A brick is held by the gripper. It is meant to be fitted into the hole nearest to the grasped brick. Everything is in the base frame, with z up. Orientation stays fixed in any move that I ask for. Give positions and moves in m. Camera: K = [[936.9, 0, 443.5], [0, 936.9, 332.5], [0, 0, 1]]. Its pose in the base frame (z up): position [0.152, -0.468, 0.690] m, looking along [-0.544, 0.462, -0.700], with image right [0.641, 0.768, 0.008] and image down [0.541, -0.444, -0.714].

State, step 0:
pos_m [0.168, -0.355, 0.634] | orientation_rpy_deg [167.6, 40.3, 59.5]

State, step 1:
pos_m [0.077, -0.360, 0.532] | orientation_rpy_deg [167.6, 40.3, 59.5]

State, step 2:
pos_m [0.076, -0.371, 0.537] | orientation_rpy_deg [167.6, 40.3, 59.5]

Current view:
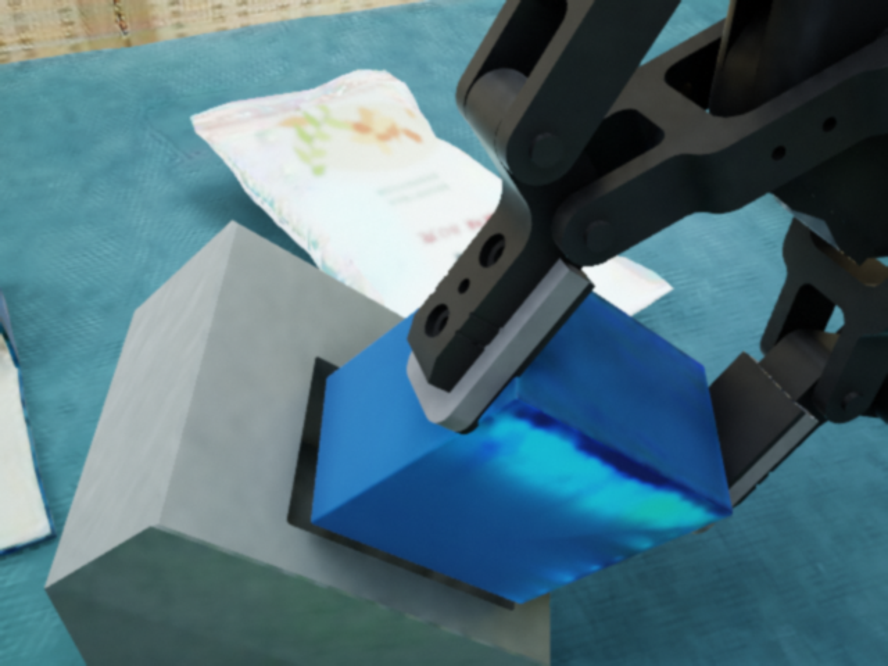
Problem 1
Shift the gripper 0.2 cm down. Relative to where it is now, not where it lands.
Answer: [0.000, 0.000, -0.002]
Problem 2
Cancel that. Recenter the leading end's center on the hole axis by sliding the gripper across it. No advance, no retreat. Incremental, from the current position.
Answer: [-0.002, 0.001, 0.001]
